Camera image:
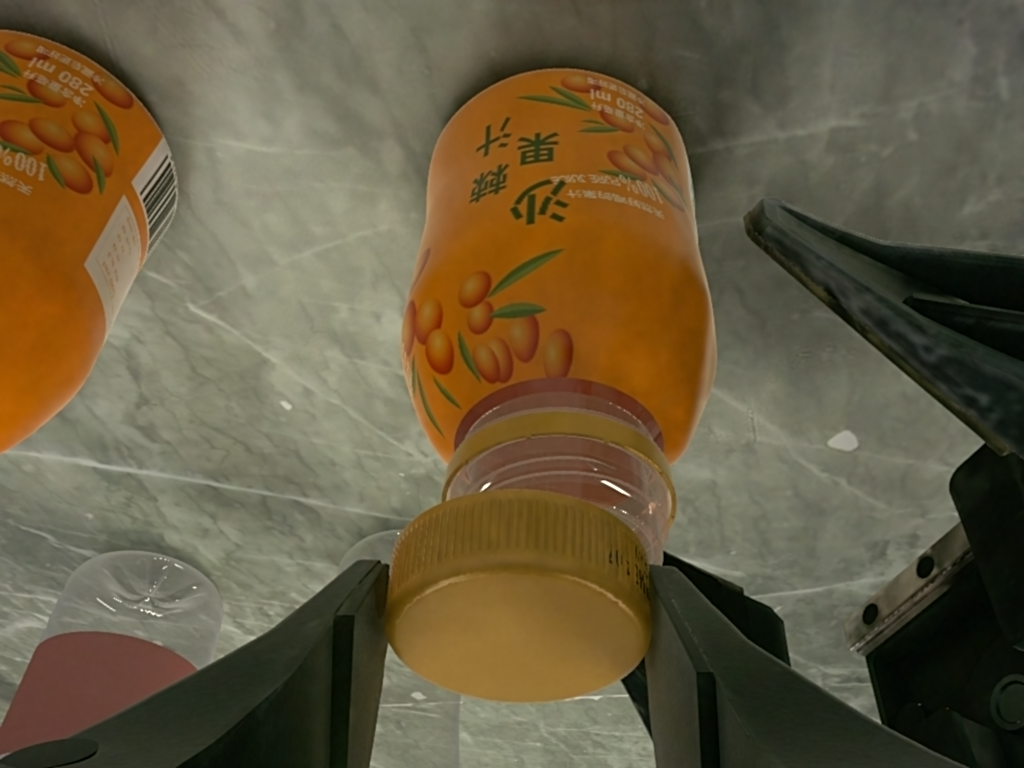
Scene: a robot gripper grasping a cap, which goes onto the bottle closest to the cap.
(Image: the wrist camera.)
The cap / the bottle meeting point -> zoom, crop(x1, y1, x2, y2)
crop(290, 328, 730, 768)
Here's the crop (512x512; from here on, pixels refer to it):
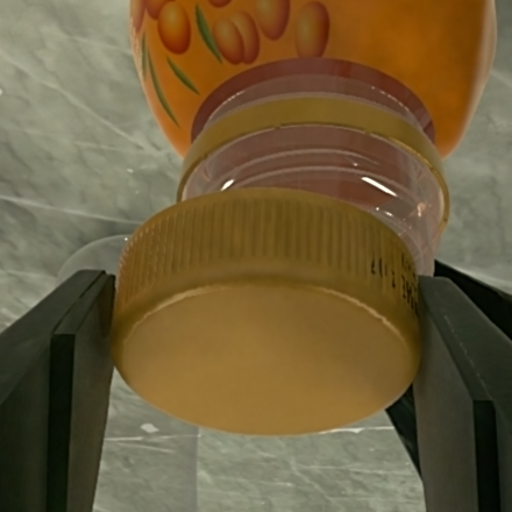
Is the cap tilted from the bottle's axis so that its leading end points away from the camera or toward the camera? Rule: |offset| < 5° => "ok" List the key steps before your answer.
If it were straight, the cap would be seen about 57° from end-on
It's seen about 56° from end-on
Its back end leans 57 - 56 = 1° toward the camera, so its leading end points away from the camera
Final answer: ok
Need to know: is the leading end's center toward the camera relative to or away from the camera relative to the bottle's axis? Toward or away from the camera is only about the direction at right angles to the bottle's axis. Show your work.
Leading end at (267, 281), bottle at (311, 271)
Gap along the axis ≈ 4.5 mm
Pushed straight on, it lands at (268, 253)
Its miss has a component of 16.9 px toward the camera
Scale that way ≈ 4.11 px/mm
Offset = 16.9 / 4.11 = 4.1 mm
Final answer: Toward
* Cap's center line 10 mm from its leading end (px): (265, 346)
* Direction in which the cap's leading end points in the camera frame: [0.04, -0.69, 0.72]
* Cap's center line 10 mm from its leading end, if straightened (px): (265, 347)
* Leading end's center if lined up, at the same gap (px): (311, 299)
